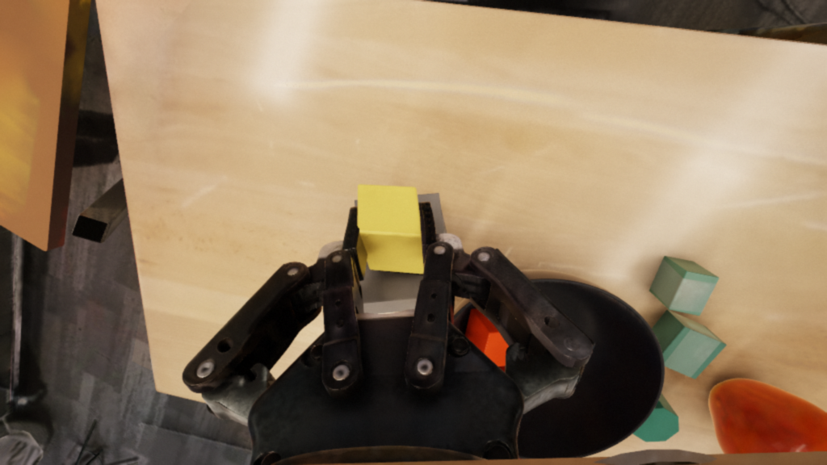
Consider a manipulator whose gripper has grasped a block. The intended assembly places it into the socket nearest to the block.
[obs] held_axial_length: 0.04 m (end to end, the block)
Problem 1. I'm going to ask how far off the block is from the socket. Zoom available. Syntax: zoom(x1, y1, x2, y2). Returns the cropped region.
zoom(330, 170, 480, 320)
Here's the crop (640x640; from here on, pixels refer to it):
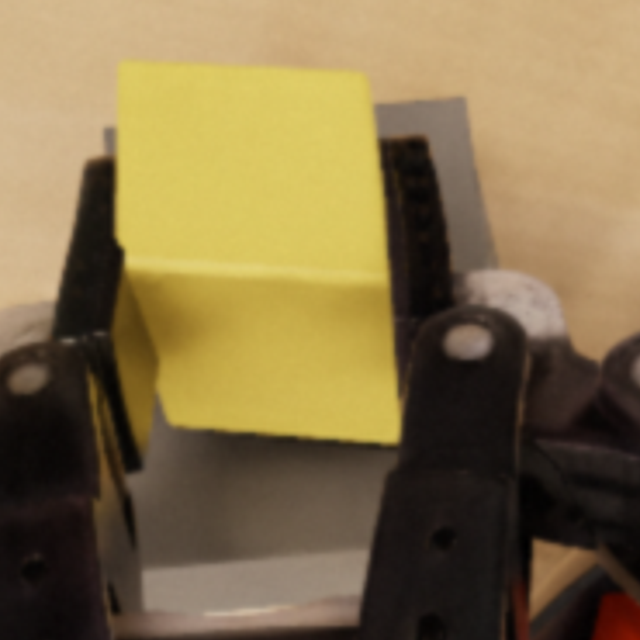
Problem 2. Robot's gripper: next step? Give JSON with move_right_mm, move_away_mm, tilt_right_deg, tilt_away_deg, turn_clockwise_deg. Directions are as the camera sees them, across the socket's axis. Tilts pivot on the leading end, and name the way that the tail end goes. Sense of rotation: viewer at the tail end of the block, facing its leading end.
{"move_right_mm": 0.4, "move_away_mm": 3.4, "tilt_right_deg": 1, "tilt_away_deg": -11, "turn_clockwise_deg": 0}
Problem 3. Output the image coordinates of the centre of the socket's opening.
(278, 325)
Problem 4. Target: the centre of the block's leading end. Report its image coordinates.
(277, 336)
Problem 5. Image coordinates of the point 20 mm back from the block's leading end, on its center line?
(263, 256)
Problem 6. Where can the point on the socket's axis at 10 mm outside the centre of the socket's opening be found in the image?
(274, 298)
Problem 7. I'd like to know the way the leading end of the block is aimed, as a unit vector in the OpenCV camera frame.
[0.05, 0.57, 0.82]
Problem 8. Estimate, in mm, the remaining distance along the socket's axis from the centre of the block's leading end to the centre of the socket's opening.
4.2 mm
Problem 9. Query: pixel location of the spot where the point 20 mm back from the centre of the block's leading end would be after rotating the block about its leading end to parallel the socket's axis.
(268, 280)
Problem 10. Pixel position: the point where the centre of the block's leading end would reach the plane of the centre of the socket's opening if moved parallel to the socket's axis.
(279, 347)
